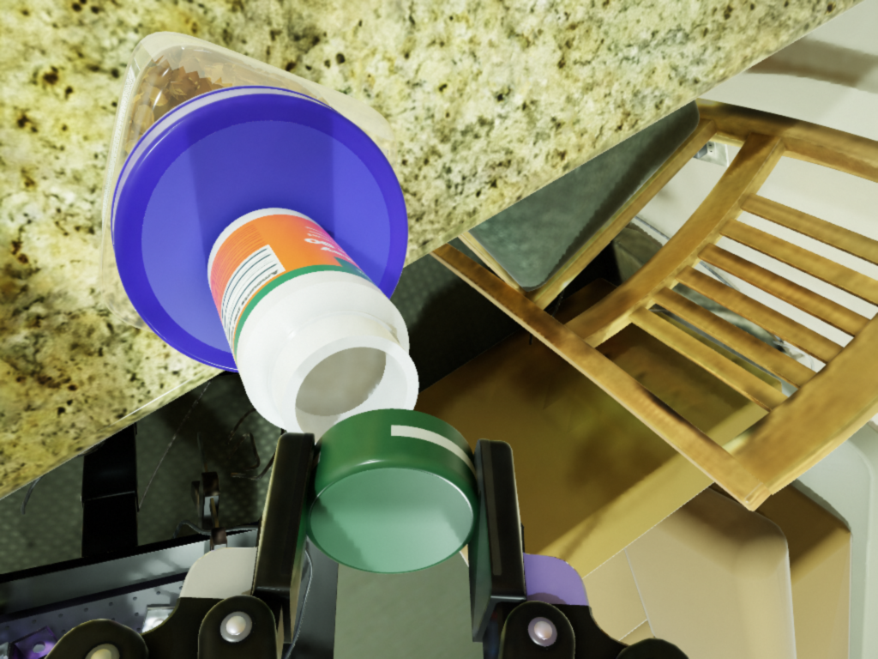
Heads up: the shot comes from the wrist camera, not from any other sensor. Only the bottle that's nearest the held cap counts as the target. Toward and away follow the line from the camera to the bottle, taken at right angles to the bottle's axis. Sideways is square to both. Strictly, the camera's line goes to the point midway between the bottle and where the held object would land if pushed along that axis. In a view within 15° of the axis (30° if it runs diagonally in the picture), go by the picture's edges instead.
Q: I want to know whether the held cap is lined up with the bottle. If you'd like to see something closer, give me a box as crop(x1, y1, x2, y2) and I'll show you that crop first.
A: crop(190, 180, 590, 580)
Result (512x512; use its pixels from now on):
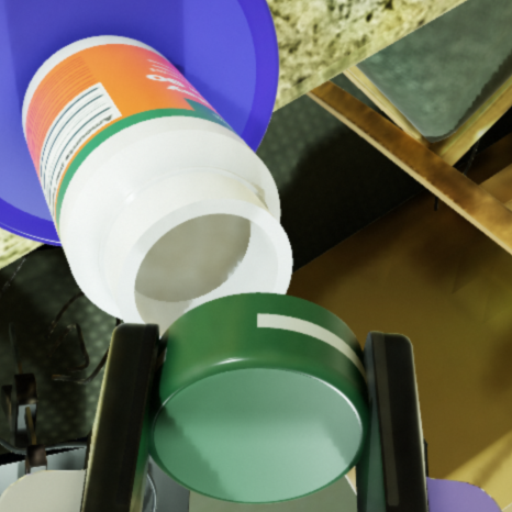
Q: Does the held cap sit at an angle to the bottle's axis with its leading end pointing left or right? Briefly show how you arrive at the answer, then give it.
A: Leading end at [259, 371]
10 mm back along its center line: [258, 415]
If it were straight, that would be at [279, 405]
The difference has a component of 23.3 px left
At about 5.94 px/mm, that's 23.3 / 5.94 = 3.9 mm
Its back end leans asin(3.9 / 10) = 23° that way, so its leading end points right
Answer: Right
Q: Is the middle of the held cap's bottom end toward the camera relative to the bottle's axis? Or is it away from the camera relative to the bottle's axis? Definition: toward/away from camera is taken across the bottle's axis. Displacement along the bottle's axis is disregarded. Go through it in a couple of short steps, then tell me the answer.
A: Leading end at [259, 371], bottle at [208, 280]
Gap along the axis ≈ 28.2 mm
Pushed straight on, it lands at [211, 291]
Its miss has a component of 10.7 px away from the camera
Scale that way ≈ 3.87 px/mm
Offset = 10.7 / 3.87 = 2.8 mm
Answer: Away
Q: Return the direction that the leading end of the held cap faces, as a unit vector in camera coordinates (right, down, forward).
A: [-0.05, -0.57, 0.82]
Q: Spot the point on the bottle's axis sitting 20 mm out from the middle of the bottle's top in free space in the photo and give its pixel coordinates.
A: [241, 334]
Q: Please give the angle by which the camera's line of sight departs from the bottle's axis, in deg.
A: 36°
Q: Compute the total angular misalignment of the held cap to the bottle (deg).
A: 23°
